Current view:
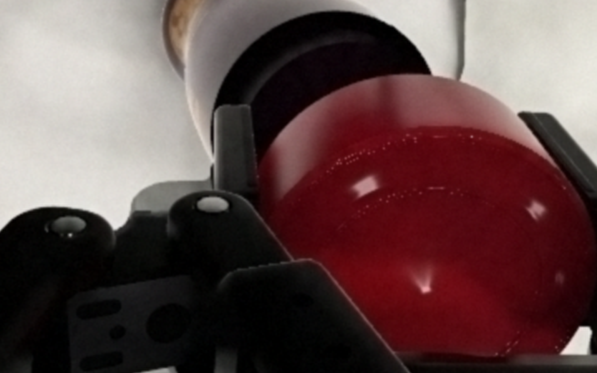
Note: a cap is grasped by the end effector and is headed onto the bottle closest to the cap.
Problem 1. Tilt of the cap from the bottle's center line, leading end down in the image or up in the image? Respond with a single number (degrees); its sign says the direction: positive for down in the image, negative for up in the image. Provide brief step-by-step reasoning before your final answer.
Leading end at (398, 214)
20 mm back along its center line: (422, 282)
If it were straight, that would be at (446, 272)
The difference has a component of 9.0 px down in the image
At about 6.17 px/mm, that's 9.0 / 6.17 = 1.5 mm
Its rear end leans asin(1.5 / 20) = 4° that way, so its leading end points up in the image
=> -4

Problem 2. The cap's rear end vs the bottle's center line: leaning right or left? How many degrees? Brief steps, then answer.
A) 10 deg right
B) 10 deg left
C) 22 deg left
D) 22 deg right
Leading end at (398, 214)
20 mm back along its center line: (422, 282)
If it were straight, that would be at (446, 272)
The difference has a component of 22.4 px left
At about 6.58 px/mm, that's 22.4 / 6.58 = 3.4 mm
Its rear end leans asin(3.4 / 20) = 10° that way, so its leading end points right
=> B

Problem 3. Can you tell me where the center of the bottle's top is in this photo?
(343, 145)

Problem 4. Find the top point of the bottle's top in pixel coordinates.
(347, 40)

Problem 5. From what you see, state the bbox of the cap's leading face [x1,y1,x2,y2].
[247, 73, 550, 338]

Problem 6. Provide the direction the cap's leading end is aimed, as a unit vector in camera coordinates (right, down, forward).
[-0.01, -0.40, 0.92]

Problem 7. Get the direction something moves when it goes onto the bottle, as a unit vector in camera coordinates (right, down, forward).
[-0.18, -0.32, 0.93]

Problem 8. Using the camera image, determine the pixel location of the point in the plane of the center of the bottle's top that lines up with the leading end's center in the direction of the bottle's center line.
(341, 146)
